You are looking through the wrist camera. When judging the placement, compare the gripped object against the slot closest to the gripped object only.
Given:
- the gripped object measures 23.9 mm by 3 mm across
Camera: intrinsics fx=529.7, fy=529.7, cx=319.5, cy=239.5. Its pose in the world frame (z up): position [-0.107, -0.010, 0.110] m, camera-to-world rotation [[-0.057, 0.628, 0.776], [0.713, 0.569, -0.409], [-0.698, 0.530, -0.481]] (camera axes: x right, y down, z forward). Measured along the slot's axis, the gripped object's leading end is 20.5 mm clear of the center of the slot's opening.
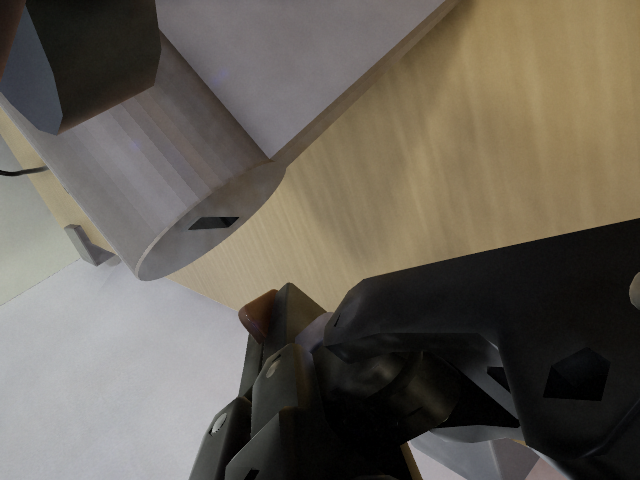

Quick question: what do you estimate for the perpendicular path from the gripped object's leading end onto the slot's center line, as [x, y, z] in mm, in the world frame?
[-2.0, 0.8, -3.5]
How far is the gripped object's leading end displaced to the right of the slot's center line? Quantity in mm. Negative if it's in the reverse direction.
-4
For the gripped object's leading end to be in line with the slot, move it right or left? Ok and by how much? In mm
right, 4 mm
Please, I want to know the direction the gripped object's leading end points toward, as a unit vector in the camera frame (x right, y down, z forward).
[-0.65, -0.75, 0.09]
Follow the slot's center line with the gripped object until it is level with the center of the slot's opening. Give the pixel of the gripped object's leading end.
(203, 233)
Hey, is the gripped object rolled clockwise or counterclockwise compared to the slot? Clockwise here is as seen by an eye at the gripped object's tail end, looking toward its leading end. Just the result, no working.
counterclockwise
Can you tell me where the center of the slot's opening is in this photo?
(216, 222)
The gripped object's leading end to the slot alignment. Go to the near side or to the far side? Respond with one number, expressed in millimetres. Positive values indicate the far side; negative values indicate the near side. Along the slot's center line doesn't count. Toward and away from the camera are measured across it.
-1
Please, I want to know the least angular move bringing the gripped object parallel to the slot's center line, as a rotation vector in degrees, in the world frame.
[1, 0, 0]
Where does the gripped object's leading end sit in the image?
(256, 298)
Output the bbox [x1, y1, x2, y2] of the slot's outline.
[186, 216, 240, 230]
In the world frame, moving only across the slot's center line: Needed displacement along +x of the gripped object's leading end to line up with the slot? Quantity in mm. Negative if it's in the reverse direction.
-2
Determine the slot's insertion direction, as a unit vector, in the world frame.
[-0.37, -0.93, 0.00]
